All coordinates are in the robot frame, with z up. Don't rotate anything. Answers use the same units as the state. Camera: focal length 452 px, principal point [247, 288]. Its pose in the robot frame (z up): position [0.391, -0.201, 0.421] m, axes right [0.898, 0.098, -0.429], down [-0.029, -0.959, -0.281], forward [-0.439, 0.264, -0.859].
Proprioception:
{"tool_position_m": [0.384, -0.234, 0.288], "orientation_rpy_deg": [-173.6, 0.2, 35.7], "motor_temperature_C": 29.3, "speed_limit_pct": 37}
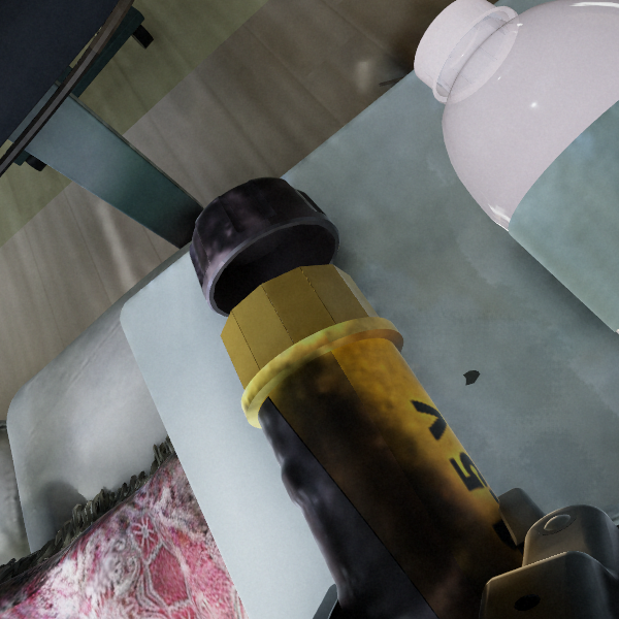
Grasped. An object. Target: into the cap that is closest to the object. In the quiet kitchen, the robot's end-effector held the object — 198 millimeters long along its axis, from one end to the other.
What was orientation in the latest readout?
[-173.6, 0.2, 35.7]
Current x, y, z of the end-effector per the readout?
[0.384, -0.234, 0.288]
